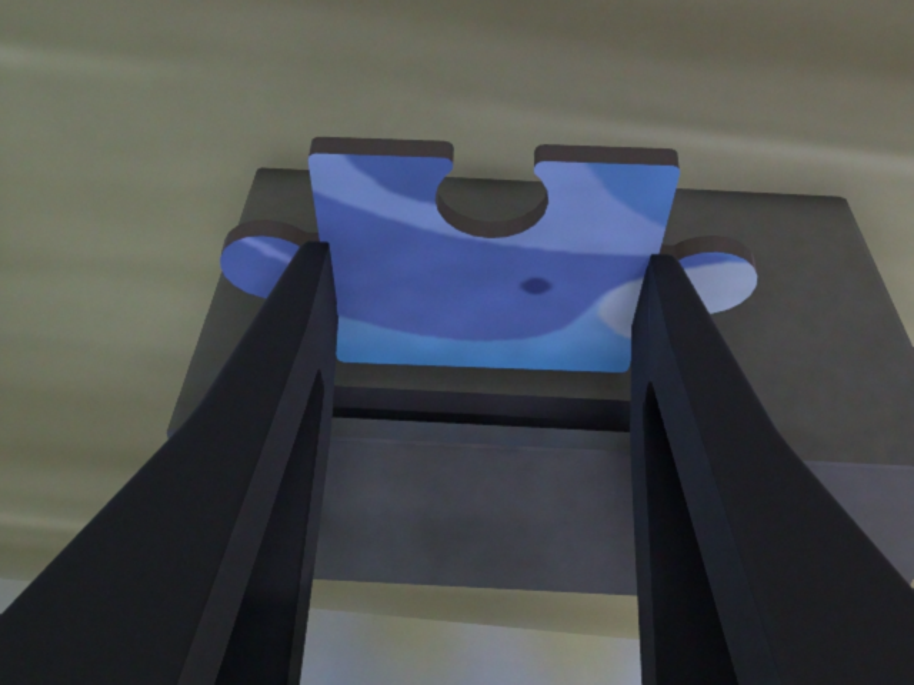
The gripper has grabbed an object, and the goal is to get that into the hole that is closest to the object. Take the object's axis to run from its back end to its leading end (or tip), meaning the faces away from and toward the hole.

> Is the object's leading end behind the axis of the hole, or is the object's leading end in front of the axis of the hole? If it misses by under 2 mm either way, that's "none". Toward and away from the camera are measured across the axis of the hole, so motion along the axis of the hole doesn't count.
none
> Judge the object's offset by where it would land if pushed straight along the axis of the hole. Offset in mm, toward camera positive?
-1.6 mm
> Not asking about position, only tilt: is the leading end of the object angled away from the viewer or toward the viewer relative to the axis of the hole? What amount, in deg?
14° away
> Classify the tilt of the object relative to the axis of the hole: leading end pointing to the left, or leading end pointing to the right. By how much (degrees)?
0°
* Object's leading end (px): (482, 359)
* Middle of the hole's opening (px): (504, 410)
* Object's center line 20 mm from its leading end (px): (487, 267)
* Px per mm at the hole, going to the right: 7.1
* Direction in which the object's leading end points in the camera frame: [-0.01, 0.58, 0.82]
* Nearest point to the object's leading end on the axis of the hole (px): (508, 369)
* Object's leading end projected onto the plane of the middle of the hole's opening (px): (479, 400)
